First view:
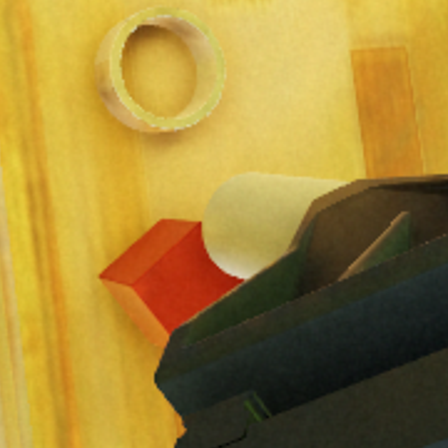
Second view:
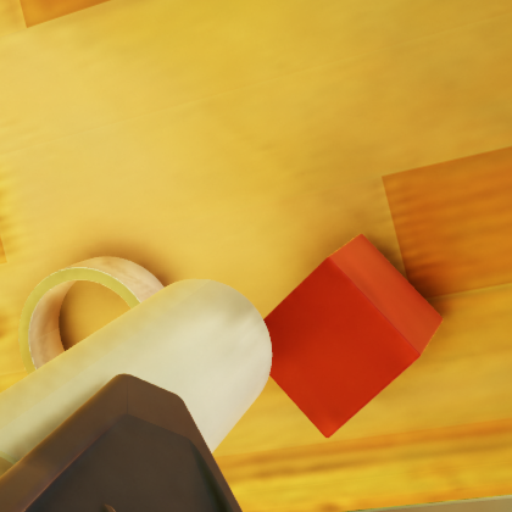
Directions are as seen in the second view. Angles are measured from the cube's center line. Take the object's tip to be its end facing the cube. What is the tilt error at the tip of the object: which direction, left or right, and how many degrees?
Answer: Left, 4°

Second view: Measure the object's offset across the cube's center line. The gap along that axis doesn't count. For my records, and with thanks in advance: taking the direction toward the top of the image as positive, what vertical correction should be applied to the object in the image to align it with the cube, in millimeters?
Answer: -3.8 mm

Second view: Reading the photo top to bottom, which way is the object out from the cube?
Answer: Toward the top

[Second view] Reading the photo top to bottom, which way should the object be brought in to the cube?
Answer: Toward the bottom

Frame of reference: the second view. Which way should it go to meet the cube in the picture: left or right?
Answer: Right

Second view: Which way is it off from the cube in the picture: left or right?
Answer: Left
